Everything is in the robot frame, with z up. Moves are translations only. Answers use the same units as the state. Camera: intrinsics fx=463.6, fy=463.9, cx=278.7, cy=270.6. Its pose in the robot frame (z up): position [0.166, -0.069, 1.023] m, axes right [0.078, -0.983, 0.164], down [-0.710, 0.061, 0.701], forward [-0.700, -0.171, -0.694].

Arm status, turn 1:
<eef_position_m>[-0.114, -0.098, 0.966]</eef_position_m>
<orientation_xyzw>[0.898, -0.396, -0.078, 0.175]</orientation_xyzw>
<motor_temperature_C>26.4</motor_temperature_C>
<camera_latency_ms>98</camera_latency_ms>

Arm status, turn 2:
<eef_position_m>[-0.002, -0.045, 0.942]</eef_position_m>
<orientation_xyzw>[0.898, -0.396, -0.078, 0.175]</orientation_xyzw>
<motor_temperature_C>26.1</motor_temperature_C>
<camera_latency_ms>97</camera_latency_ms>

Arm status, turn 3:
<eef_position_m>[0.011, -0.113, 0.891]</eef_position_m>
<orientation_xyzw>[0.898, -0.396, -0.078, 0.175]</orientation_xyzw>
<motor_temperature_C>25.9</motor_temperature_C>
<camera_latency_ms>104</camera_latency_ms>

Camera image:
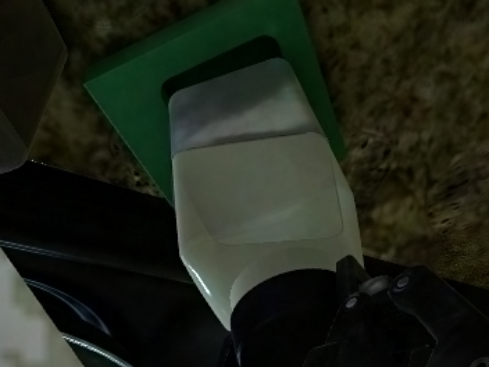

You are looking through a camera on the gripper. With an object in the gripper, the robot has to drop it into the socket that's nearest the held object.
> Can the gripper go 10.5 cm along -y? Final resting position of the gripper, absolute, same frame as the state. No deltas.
[0.011, -0.218, 0.891]

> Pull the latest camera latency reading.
104 ms

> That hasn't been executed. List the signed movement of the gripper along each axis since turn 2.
[0.013, -0.068, -0.051]

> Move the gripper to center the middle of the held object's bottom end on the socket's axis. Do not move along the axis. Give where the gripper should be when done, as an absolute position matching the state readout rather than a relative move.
[0.015, -0.111, 0.891]
